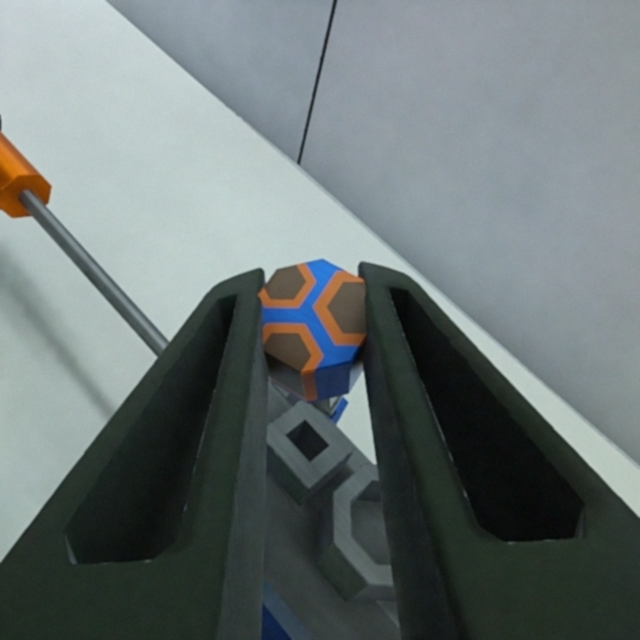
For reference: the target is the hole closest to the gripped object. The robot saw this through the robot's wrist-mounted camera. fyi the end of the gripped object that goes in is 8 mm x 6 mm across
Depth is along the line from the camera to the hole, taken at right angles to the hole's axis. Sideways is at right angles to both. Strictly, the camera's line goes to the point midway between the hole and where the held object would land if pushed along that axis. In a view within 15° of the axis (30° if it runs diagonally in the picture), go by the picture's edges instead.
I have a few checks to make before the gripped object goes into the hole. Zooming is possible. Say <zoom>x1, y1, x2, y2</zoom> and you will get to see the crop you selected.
<zoom>190, 260, 460, 530</zoom>
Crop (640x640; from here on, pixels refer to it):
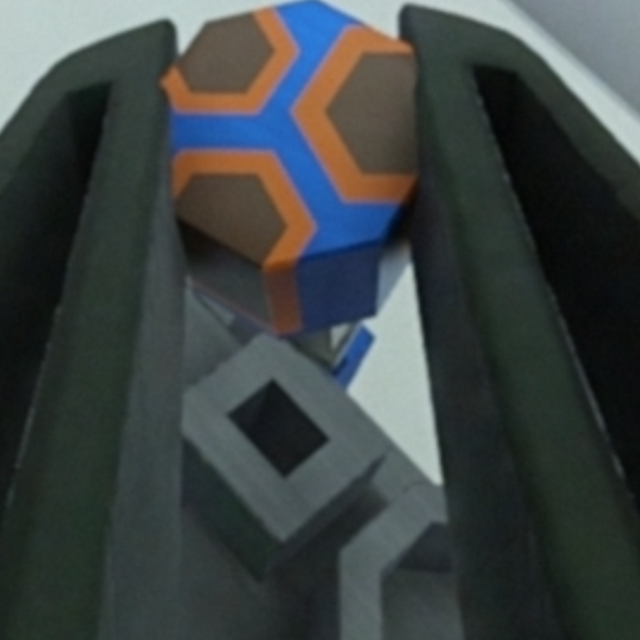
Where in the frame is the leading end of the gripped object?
[310, 320]
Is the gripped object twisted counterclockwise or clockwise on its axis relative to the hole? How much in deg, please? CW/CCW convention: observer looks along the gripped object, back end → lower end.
15.4° counterclockwise
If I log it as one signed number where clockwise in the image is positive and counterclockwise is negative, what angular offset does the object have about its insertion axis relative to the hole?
-15.4°
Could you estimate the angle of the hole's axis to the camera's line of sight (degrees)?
27.1
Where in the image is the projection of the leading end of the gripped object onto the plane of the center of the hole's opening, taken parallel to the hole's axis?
[261, 428]
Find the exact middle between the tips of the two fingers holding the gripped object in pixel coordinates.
[288, 86]
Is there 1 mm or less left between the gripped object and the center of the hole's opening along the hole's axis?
No
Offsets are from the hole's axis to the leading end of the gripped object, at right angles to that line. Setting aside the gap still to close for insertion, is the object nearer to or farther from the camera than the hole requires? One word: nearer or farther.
nearer
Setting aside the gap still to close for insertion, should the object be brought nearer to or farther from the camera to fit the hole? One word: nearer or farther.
farther
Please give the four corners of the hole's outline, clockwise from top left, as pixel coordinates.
[224, 415], [273, 376], [331, 439], [283, 480]
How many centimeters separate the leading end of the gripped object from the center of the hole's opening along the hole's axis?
2.21 cm
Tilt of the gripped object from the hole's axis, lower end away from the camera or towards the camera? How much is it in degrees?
18.8° away
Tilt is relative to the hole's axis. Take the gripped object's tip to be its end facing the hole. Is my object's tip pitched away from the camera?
Yes.
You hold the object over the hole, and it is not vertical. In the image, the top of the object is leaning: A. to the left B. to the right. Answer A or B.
A
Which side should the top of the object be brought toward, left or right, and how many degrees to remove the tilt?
Right, 7.5°
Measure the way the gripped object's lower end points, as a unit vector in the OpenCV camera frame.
[0.03, 0.39, 0.92]
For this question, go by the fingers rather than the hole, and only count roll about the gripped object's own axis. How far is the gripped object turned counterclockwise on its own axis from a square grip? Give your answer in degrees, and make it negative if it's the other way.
-34.9
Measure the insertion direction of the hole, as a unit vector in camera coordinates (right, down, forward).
[-0.22, 0.59, 0.78]
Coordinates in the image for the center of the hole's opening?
[278, 427]
